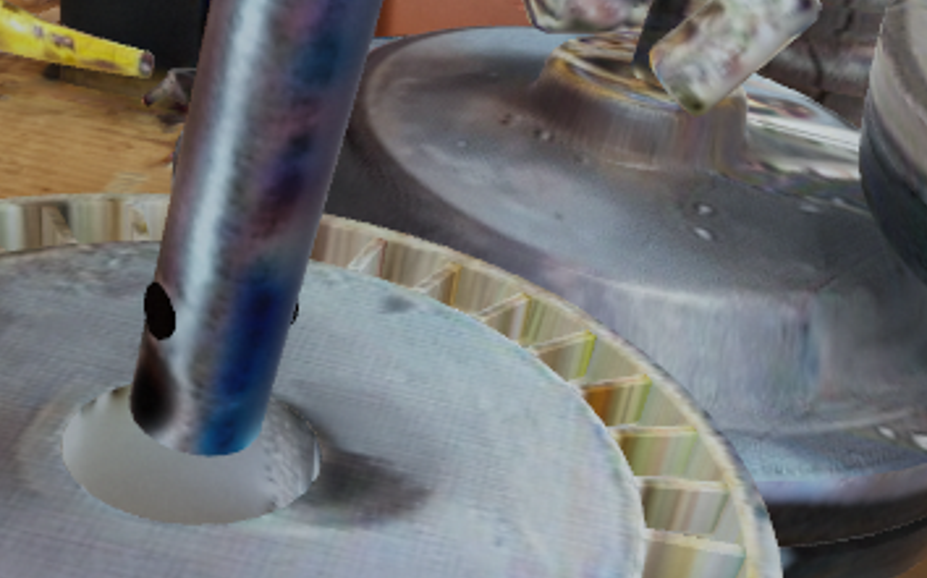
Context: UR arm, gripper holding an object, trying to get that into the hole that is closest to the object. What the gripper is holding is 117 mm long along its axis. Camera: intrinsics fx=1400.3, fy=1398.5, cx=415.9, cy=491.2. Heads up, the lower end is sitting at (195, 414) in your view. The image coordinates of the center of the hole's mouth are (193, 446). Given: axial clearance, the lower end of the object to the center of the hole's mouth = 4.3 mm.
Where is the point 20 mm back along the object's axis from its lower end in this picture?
(235, 253)
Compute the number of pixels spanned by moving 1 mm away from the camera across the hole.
5.3
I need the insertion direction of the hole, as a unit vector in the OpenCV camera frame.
[-0.14, 0.80, 0.58]
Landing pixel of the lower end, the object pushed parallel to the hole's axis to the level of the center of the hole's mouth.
(193, 448)
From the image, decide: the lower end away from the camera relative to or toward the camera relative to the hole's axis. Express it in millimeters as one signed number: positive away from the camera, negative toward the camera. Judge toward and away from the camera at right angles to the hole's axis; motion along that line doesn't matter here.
0
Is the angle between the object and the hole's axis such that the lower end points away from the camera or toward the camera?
Away
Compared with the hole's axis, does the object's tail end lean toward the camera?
Yes
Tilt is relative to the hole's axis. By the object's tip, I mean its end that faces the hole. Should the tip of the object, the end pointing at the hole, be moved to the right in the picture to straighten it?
Yes
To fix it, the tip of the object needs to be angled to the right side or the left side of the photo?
It needs to be angled to the right side.
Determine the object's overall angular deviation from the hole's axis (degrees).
9
